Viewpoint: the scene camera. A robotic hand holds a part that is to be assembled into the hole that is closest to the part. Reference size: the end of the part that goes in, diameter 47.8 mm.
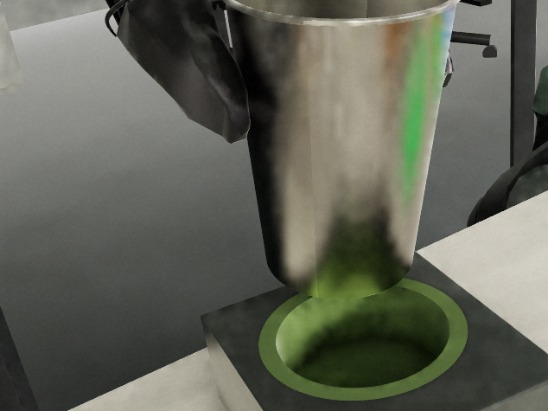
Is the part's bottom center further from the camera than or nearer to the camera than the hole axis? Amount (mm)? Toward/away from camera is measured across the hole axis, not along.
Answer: 25 mm further
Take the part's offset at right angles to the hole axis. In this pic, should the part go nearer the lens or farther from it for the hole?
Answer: Nearer
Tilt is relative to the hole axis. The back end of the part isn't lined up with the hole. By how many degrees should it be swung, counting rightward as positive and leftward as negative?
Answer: -6°
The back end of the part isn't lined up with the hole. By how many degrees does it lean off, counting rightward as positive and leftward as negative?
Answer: +6°
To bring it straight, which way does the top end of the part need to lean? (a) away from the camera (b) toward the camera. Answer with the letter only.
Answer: a
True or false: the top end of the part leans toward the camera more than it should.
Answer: True
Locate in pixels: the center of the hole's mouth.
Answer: (362, 331)
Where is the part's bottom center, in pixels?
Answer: (339, 257)
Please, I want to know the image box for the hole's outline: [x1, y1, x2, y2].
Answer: [276, 284, 449, 387]
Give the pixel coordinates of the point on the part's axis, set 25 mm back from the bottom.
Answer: (339, 185)
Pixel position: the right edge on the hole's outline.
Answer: (448, 321)
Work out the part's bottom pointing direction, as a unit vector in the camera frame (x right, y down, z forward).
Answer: [0.00, 0.84, 0.55]
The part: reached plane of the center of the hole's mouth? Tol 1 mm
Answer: No
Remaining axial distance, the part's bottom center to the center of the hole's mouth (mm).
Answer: 10 mm
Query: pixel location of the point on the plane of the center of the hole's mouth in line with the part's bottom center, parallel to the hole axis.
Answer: (342, 285)
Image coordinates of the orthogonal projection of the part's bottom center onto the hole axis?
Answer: (359, 302)
